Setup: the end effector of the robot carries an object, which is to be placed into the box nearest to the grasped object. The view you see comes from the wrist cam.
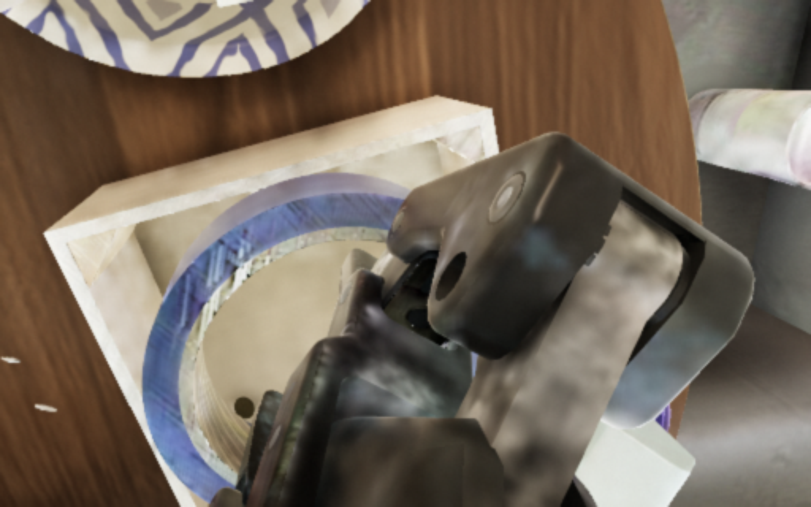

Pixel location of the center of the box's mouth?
(339, 357)
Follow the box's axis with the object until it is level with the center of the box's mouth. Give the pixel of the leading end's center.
(332, 316)
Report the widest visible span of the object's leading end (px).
336 px
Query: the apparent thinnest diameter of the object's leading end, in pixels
296 px
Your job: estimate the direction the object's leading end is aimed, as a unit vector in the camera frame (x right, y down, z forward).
[-0.24, -0.32, 0.92]
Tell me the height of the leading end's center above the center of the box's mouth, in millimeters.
14.3 mm
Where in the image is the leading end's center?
(336, 336)
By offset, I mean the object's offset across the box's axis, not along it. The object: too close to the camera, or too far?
Too close
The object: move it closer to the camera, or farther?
Farther
